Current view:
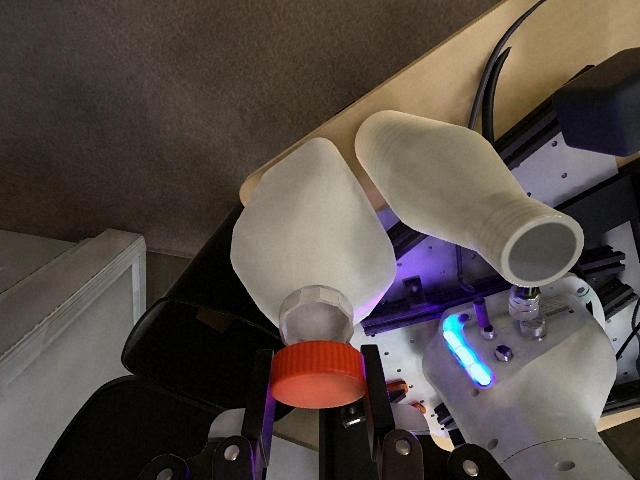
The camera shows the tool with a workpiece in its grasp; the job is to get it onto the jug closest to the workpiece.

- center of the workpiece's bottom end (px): (318, 361)
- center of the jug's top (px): (317, 330)
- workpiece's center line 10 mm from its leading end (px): (318, 385)
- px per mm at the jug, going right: 2.2
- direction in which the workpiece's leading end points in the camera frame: [-0.02, -0.70, 0.71]
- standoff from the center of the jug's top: 1.15 cm
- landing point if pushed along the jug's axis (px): (317, 342)
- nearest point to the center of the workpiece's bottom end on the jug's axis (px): (317, 349)
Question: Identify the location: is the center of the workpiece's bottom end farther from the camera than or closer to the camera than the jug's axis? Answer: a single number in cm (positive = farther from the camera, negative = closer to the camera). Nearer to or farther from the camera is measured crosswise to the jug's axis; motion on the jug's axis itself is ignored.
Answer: 0.69
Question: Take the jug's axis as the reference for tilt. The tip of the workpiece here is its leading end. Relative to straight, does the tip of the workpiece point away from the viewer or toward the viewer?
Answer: toward
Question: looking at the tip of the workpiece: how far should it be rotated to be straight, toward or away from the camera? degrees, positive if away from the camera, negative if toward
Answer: +19°
